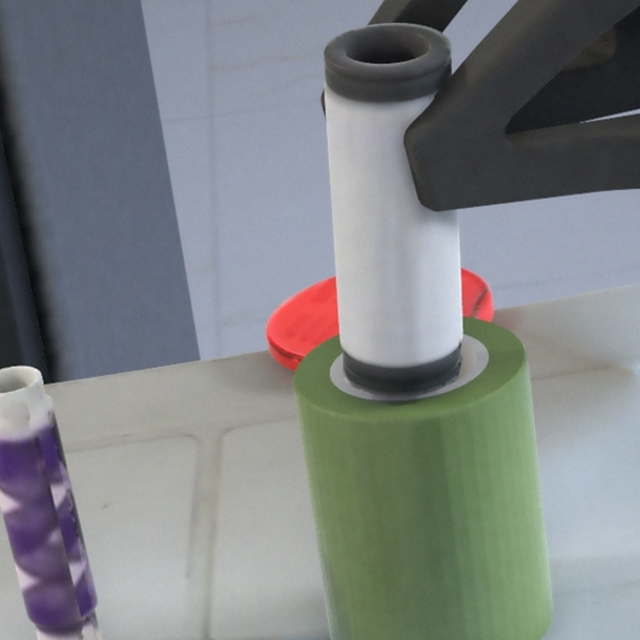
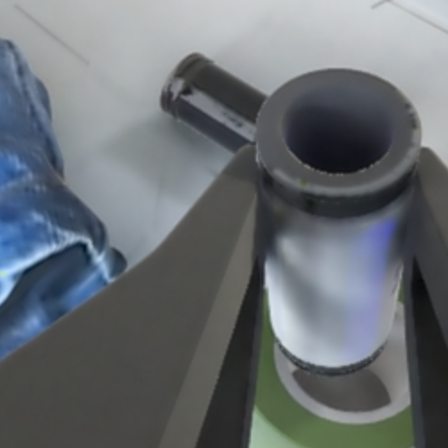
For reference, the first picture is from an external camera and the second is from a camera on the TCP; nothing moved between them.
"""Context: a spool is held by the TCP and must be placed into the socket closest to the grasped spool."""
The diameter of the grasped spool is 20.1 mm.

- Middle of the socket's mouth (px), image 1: [408, 364]
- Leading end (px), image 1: [402, 368]
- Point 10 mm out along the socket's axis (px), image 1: [402, 310]
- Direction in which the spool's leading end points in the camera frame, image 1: [0.07, 0.85, 0.51]
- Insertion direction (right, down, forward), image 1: [0.14, 0.88, 0.45]
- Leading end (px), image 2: [331, 326]
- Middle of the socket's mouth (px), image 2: [353, 352]
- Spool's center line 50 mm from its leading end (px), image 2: [337, 161]
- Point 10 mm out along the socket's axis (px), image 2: [361, 328]
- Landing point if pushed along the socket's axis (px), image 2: [330, 331]
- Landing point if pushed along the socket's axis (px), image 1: [404, 379]

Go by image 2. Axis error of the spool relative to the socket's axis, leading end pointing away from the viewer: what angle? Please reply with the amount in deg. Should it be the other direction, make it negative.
2

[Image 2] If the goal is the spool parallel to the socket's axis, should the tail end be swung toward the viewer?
No

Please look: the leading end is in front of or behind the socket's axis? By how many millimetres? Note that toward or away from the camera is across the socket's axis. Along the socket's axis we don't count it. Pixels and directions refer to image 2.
Behind, 2.9 mm

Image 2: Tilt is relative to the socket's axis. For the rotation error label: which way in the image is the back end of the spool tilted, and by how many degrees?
Left, 5°

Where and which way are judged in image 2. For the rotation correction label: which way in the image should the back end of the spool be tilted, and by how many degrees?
Right, 5°
